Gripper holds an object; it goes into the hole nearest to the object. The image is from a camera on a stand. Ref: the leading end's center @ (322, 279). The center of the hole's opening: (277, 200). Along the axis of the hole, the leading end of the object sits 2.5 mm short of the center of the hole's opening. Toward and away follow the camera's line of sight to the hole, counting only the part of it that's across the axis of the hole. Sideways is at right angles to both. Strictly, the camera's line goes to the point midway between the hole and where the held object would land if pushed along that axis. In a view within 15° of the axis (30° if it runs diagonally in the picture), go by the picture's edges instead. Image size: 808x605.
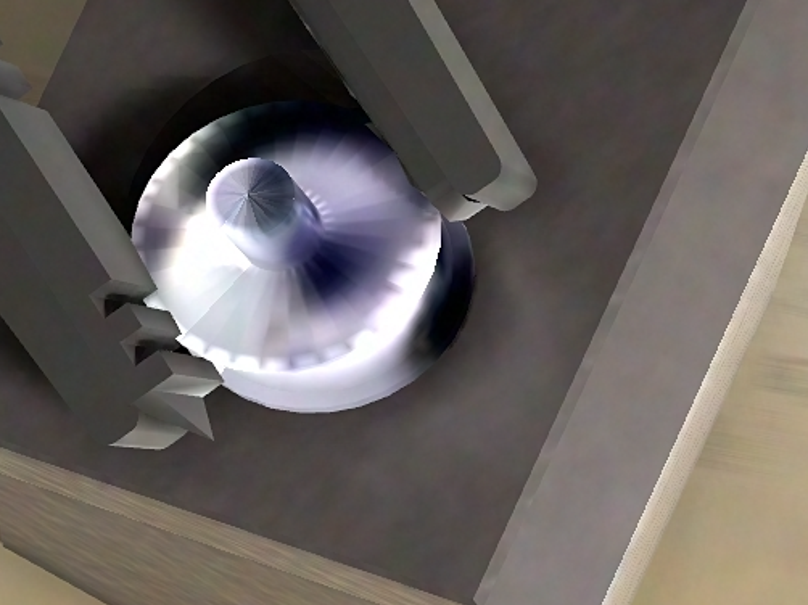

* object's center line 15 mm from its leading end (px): (238, 196)
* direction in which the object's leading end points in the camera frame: [0.40, 0.33, 0.85]
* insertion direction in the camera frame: [0.56, 0.35, 0.75]
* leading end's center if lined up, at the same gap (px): (258, 186)
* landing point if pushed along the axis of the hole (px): (341, 293)

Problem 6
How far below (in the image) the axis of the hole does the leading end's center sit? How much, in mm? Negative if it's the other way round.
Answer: +2.8

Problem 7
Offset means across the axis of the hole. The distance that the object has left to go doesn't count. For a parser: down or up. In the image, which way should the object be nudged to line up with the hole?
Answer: up

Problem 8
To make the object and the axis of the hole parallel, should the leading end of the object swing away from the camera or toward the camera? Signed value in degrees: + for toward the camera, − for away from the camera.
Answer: +9

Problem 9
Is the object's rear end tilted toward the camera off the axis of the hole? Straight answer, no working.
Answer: yes

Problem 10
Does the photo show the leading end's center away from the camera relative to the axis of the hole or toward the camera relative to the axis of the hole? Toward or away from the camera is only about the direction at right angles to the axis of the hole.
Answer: toward

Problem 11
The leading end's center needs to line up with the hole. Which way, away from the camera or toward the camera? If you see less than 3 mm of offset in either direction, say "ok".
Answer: away
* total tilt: 11 degrees
